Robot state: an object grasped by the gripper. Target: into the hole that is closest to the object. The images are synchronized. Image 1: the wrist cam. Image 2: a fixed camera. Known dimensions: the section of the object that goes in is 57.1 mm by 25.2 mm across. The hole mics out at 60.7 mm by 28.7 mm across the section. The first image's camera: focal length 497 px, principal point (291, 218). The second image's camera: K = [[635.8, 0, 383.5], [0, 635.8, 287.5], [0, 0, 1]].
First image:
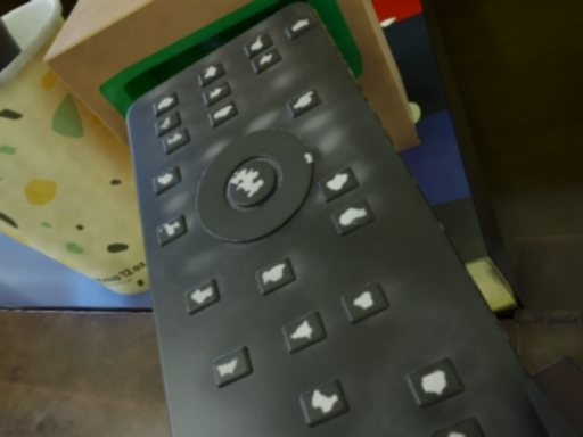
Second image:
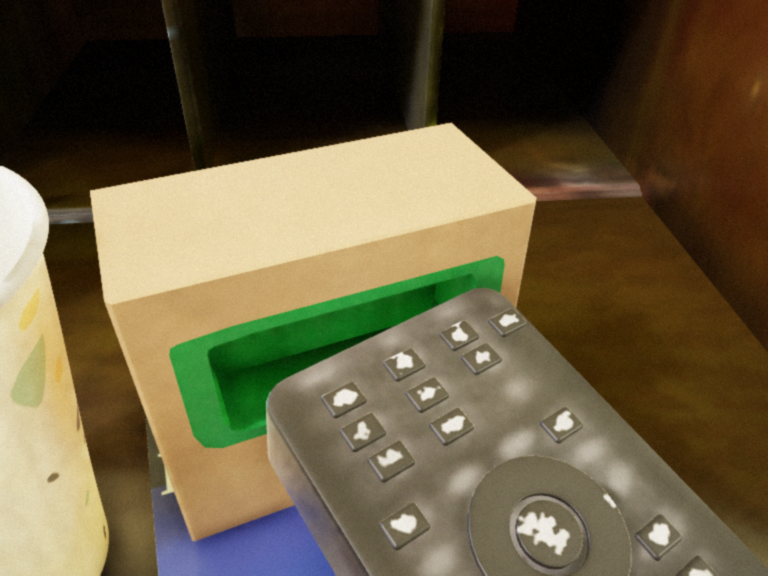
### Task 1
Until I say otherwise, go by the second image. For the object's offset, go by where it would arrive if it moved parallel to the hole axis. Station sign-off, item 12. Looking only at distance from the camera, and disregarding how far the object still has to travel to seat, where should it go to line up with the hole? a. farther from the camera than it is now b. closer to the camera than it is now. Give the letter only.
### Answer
a
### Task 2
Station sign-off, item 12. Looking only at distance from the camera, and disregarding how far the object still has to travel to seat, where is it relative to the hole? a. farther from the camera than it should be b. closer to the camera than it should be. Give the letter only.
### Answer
b
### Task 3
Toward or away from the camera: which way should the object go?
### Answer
Away from the camera
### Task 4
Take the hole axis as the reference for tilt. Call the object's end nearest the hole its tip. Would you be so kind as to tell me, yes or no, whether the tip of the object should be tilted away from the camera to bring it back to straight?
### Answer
Yes
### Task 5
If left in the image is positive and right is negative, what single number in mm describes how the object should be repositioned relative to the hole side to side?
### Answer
+4.0 mm
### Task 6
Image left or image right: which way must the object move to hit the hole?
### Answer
Image left
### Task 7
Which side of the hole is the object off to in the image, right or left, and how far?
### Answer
Right, 4.0 mm
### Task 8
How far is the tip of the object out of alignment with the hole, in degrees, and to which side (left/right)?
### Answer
7 degrees, left
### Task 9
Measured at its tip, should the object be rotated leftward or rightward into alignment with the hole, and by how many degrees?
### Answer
Rightward, 7°
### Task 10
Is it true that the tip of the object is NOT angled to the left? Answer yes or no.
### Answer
no
